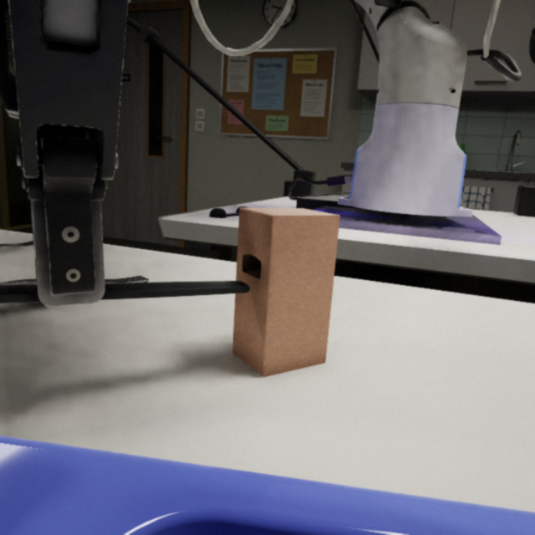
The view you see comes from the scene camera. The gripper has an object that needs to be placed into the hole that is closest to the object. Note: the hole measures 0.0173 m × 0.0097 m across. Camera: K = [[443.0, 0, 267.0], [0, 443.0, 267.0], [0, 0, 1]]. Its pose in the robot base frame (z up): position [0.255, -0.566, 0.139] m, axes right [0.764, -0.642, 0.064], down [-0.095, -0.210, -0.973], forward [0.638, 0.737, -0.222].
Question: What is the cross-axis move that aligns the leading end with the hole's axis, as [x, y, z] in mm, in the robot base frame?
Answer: [0.5, 3.7, 8.8]
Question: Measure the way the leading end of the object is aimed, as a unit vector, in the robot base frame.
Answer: [0.98, -0.21, -0.05]
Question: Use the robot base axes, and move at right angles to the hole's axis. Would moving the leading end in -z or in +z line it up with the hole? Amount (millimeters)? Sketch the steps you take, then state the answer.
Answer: Move down in the image ≈ -9.5 mm, along [-0.04, -0.28, -0.96]
Move away from the camera ≈ 1.1 mm, along [0.13, 0.95, -0.28]
z: -9.5 × -0.96 + 1.1 × -0.28 = 8.8 mm
=> +z, 8.8 mm
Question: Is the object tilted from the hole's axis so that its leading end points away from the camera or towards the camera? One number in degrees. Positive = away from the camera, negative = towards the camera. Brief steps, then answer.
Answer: Leading end at (246, 286)
50 mm back along its center line: (135, 289)
If it were straight, that would be at (138, 297)
The difference has a component of 1.9 px away from the camera
At about 0.7 px/mm, that's 1.9 / 0.7 = 2.7 mm
Its back end leans asin(2.7 / 50) = 3° that way, so its leading end points towards the camera
=> -3
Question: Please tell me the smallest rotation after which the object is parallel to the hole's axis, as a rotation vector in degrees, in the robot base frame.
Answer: [0, -3, 4]
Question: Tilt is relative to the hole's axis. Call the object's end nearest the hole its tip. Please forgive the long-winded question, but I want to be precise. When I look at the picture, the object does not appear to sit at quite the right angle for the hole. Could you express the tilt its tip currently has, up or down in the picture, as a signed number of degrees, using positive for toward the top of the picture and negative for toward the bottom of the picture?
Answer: -4°
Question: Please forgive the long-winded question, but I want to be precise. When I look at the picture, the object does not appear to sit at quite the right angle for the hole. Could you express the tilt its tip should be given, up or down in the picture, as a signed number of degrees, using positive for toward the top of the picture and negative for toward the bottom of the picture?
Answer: +4°
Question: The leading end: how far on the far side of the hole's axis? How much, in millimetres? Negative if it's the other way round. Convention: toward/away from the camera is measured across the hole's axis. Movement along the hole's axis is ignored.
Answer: -1.1
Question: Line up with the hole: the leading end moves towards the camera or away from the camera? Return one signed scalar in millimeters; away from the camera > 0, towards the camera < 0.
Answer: 1.1
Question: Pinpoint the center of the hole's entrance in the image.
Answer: (251, 265)
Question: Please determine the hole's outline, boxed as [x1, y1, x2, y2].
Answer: [242, 254, 261, 279]
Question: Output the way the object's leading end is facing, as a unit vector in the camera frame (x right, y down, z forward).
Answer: [0.88, 0.00, 0.48]
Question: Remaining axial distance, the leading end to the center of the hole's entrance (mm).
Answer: 4.3 mm
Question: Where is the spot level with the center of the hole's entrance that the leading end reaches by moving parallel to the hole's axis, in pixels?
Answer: (254, 285)
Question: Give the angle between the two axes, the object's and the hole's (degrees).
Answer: 5 degrees
